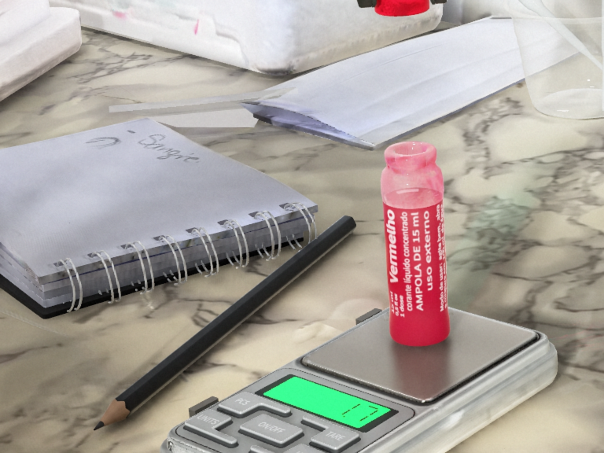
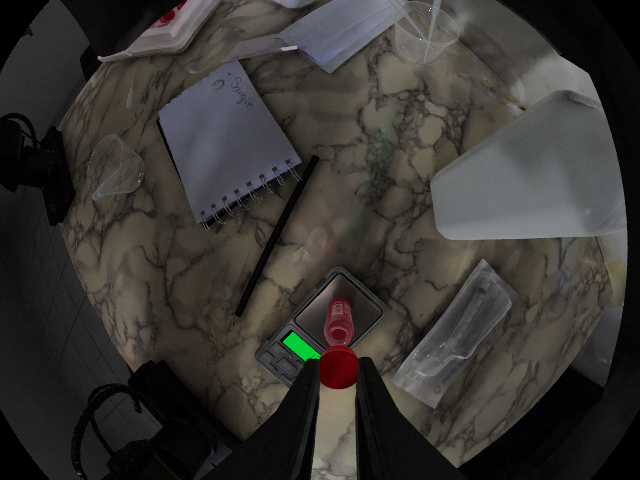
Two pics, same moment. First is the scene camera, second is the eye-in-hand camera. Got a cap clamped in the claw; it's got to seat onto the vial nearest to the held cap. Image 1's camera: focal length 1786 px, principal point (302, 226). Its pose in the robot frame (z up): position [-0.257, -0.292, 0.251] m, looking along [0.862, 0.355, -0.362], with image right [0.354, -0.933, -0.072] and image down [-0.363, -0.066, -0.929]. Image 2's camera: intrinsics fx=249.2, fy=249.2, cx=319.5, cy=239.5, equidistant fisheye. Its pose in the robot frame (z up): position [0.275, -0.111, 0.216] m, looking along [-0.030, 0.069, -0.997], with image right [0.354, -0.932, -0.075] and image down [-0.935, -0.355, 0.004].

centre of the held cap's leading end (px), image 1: (402, 10)
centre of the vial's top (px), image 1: (410, 148)
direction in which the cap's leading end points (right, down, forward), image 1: [0.07, 0.94, 0.34]
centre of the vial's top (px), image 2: (338, 336)
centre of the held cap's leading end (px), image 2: (338, 361)
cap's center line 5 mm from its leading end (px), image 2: (338, 366)
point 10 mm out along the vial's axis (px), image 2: (338, 343)
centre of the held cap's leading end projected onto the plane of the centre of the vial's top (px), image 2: (338, 328)
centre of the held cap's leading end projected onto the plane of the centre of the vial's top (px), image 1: (409, 143)
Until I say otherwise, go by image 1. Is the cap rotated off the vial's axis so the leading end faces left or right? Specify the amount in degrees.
0°
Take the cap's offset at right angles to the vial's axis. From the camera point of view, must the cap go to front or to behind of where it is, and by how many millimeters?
To front, 5.0 mm
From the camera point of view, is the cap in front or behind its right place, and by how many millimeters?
Behind, 5.0 mm
